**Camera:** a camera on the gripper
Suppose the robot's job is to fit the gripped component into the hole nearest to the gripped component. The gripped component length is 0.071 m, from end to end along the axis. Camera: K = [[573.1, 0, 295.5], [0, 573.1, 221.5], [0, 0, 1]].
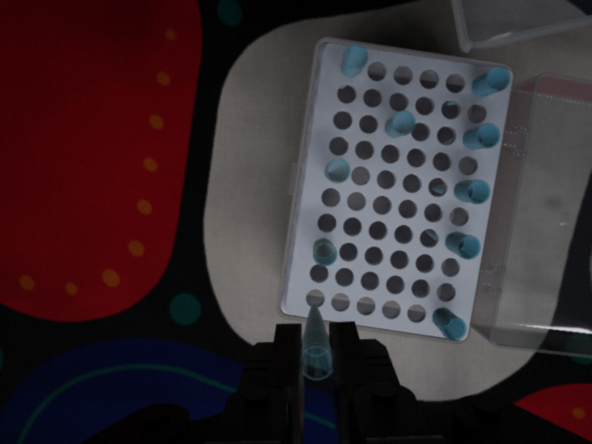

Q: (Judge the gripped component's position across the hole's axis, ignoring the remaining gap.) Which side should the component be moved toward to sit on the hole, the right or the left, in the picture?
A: right

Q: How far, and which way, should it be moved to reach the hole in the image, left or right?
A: 1 mm right

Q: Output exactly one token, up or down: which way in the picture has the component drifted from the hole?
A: up

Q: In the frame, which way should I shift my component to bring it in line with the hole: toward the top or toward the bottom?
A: bottom

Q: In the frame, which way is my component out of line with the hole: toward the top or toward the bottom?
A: top
